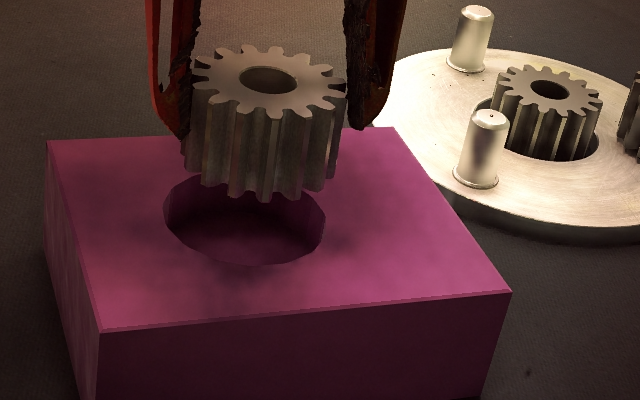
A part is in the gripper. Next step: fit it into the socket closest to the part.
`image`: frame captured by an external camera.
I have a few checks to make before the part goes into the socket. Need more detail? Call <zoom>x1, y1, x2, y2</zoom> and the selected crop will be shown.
<zoom>100, 30, 410, 340</zoom>
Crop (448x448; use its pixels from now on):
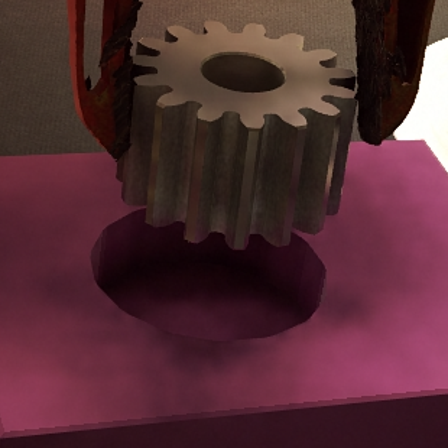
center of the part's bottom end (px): x=228, y=189
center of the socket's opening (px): x=210, y=267
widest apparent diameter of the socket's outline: 238 px
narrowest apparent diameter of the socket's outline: 134 px
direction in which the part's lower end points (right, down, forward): [-0.13, 0.83, 0.53]
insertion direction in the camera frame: [-0.15, 0.82, 0.55]
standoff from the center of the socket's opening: 19.7 mm
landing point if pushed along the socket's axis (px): x=215, y=274
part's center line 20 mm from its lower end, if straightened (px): x=242, y=96

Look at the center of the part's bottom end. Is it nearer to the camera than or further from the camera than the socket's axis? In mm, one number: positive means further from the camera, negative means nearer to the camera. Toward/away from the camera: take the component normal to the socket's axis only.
-1.9

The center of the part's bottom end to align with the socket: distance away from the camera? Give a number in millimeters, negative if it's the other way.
1.9

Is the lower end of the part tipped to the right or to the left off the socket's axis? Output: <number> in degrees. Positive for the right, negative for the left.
1

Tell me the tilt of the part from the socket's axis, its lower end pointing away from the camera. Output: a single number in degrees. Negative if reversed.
-1
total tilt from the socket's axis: 1°
